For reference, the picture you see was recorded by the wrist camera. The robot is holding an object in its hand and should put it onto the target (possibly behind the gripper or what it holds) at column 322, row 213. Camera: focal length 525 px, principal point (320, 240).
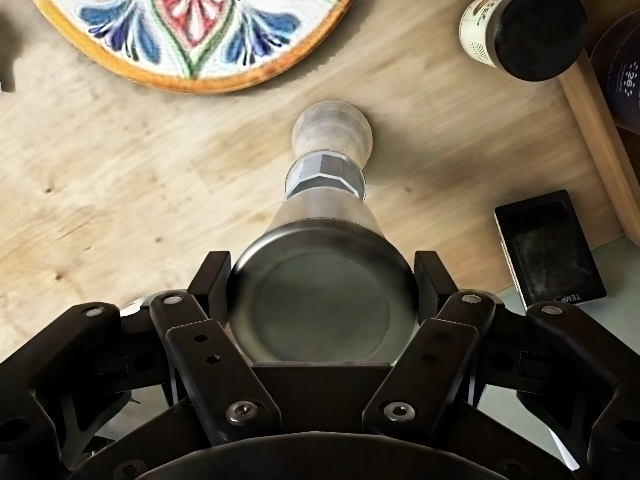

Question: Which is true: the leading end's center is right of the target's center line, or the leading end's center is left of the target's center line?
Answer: Right
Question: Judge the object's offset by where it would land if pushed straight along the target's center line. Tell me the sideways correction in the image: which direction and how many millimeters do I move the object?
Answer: Left, 2.4 mm
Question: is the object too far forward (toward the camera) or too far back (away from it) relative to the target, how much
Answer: too far forward, 4.1 mm
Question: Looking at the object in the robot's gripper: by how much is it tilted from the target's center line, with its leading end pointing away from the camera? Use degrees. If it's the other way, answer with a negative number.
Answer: -1
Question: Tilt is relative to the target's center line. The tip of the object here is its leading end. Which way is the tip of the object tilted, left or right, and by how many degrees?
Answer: Left, 2 degrees
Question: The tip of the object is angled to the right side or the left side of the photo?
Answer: It is angled to the left side.
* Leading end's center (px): (324, 238)
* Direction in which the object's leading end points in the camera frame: [0.02, -0.40, 0.91]
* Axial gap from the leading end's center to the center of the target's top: 42.3 mm
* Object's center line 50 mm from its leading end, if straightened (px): (318, 294)
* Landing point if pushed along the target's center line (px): (328, 206)
